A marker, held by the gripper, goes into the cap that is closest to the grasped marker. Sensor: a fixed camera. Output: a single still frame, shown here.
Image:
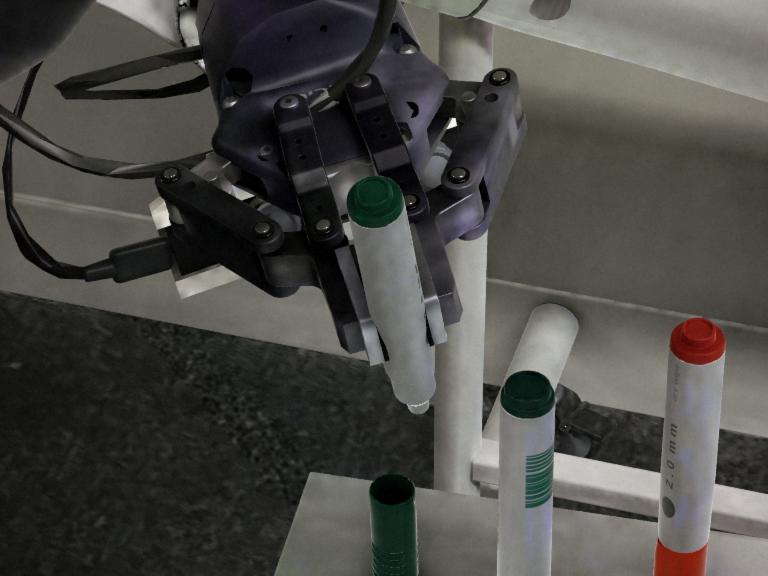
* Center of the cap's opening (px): (392, 489)
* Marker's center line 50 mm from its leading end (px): (402, 330)
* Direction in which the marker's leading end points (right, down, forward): [0.12, 0.56, 0.82]
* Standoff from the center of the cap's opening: 35.6 mm
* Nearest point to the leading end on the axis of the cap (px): (391, 415)
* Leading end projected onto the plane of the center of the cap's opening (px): (420, 485)
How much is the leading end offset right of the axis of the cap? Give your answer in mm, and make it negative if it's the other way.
+9.7
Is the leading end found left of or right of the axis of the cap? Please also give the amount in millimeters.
Right, 9.7 mm
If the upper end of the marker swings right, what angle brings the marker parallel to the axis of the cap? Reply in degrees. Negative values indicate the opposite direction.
+6
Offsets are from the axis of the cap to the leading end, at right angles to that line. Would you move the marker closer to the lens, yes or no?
Yes
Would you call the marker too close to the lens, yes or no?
No
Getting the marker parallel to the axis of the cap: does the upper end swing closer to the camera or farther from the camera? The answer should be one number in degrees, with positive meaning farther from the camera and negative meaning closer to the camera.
+14
